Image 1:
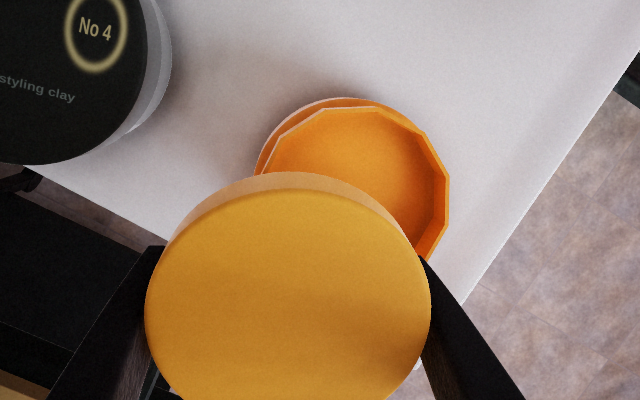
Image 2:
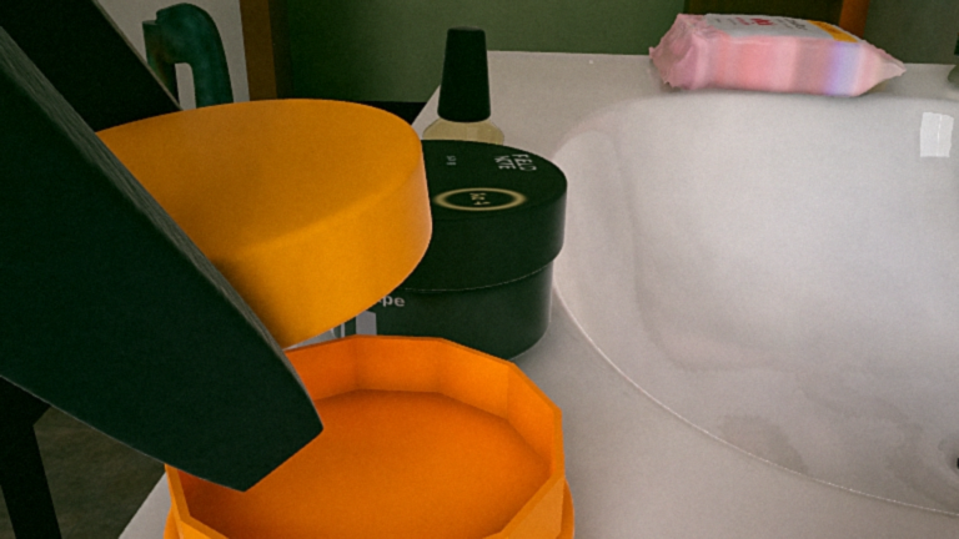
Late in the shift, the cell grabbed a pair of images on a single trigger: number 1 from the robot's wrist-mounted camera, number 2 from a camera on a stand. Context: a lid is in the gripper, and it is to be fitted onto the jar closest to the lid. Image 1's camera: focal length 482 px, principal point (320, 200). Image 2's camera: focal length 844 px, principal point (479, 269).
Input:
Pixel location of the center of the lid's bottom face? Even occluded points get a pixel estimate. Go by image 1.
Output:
(289, 293)
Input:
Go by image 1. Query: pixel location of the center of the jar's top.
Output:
(354, 206)
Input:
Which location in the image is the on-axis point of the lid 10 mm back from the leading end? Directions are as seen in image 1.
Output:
(290, 312)
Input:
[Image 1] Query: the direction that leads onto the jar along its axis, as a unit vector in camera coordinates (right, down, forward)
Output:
[-0.07, -0.23, 0.97]
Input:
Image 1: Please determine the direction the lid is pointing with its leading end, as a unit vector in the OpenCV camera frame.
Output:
[-0.08, -0.34, 0.94]
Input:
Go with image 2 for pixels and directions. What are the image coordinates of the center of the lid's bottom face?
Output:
(216, 256)
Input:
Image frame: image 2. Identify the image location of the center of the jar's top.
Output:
(371, 429)
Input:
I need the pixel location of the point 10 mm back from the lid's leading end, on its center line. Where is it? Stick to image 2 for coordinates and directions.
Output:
(202, 202)
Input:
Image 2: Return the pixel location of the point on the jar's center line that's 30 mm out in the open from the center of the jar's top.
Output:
(362, 269)
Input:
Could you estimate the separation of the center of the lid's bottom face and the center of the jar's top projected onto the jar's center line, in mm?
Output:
26.3
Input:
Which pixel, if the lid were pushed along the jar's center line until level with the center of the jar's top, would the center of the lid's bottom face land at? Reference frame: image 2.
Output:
(234, 387)
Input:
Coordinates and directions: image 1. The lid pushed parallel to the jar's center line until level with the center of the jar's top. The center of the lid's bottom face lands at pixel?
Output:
(288, 261)
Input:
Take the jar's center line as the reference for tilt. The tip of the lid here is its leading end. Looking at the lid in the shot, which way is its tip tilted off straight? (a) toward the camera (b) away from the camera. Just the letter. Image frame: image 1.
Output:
a
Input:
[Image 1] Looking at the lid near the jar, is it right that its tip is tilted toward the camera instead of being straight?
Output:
Yes
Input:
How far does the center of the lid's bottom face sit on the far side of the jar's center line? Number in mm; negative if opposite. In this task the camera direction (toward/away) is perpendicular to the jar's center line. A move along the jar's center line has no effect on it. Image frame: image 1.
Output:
12.8
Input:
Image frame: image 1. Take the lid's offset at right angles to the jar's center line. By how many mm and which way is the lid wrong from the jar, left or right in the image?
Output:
26.3 mm left
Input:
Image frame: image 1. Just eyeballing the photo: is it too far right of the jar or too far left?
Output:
It's too far left.
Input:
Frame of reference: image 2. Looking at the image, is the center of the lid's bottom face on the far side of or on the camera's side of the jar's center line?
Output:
Far side
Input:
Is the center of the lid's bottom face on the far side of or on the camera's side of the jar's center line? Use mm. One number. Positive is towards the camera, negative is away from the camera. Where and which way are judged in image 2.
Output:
-18.5
